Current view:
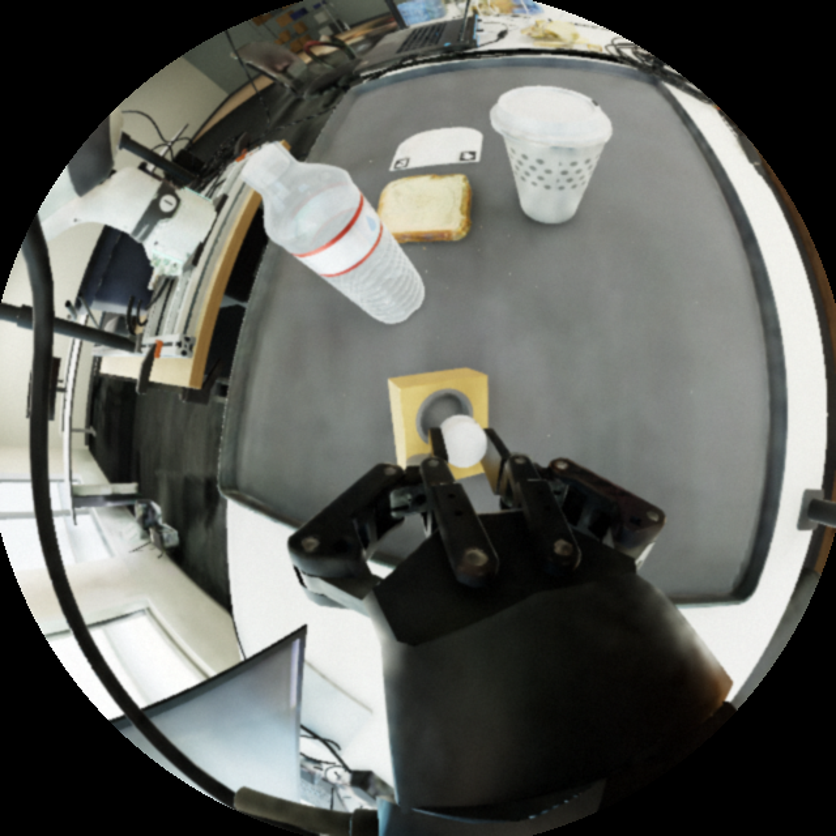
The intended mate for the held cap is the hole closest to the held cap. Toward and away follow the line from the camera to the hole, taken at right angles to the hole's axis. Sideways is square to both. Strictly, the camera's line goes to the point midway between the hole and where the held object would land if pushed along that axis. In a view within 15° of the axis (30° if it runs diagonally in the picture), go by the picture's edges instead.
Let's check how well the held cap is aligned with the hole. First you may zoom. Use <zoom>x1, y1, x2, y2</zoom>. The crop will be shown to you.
<zoom>370, 370, 510, 510</zoom>
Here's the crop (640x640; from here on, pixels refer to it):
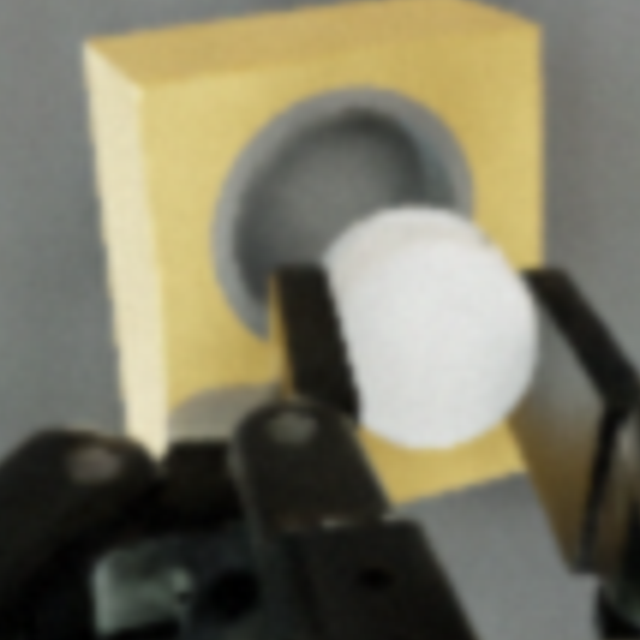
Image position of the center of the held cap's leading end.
(411, 311)
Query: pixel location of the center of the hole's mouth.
(348, 226)
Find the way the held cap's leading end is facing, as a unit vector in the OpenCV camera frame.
[-0.05, -0.20, 0.98]
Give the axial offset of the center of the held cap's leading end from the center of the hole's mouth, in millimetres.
14.4
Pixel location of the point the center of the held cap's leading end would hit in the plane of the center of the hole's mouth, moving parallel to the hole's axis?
(366, 273)
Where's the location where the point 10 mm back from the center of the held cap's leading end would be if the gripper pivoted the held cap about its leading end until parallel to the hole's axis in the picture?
(446, 341)
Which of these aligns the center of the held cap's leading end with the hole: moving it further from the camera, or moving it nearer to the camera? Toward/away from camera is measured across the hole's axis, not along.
nearer
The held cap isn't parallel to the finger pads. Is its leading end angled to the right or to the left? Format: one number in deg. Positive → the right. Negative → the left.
-1
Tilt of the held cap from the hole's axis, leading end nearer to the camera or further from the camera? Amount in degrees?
16 degrees further
